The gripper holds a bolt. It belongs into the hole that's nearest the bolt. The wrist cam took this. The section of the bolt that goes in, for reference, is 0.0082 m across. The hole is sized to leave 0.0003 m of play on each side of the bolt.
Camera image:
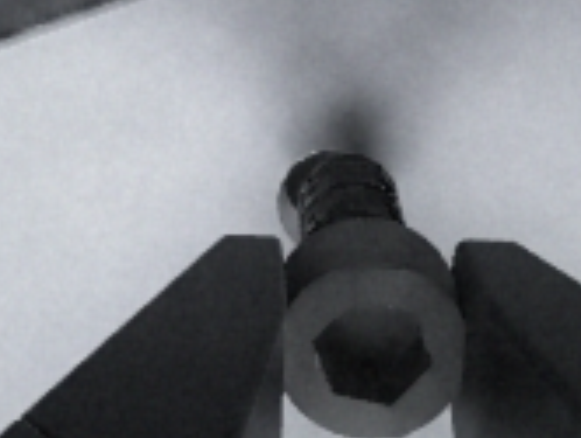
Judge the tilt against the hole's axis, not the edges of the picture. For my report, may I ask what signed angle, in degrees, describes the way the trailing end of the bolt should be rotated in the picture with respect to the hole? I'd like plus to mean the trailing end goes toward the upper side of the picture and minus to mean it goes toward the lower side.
+11°
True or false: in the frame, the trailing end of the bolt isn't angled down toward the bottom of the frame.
False
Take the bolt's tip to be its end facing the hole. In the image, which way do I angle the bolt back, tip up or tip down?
Tip down
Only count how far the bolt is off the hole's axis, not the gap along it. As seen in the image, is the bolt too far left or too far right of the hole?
Too far right
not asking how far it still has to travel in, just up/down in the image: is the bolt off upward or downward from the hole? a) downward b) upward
b
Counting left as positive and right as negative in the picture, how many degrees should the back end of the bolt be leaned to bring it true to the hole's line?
3°
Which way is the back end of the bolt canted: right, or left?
It's canted right.
